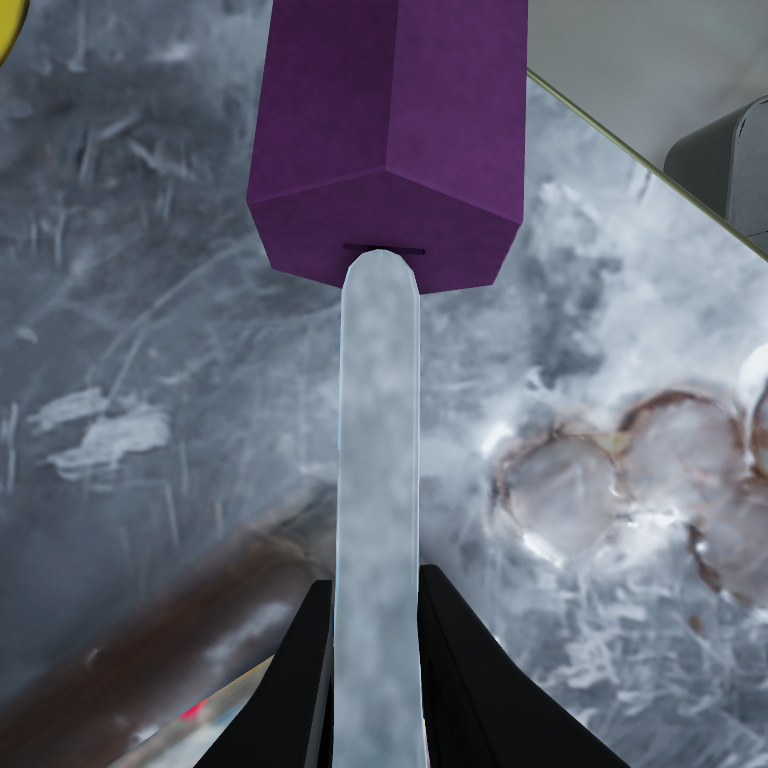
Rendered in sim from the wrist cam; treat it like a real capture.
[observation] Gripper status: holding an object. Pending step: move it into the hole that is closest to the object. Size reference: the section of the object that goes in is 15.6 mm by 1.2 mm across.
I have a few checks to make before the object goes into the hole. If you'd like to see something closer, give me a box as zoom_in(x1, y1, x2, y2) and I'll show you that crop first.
zoom_in(200, 160, 540, 500)
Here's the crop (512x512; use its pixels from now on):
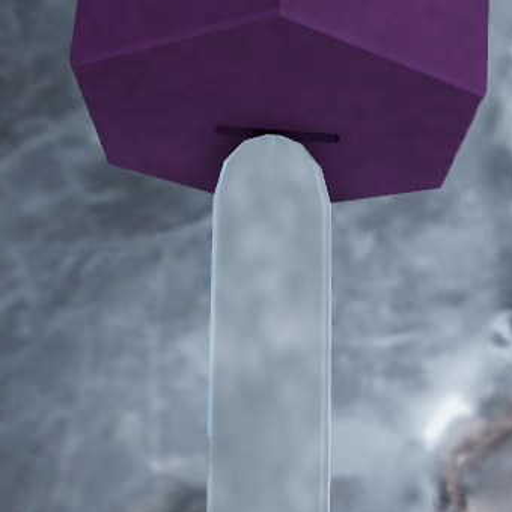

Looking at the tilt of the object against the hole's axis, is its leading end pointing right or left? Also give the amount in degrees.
4° left

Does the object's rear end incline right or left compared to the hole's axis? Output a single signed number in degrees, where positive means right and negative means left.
4

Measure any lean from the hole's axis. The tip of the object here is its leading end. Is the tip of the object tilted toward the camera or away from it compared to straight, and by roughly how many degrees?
Toward the camera, 3°

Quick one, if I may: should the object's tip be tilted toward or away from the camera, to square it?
Away

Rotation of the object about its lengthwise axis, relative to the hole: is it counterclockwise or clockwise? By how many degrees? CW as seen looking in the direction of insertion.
8° clockwise
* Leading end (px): [273, 136]
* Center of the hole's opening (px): [276, 134]
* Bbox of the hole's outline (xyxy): [211, 124, 341, 143]
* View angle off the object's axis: 68°

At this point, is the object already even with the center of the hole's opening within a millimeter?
Yes
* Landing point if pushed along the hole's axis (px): [273, 132]
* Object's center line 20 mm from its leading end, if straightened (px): [262, 280]
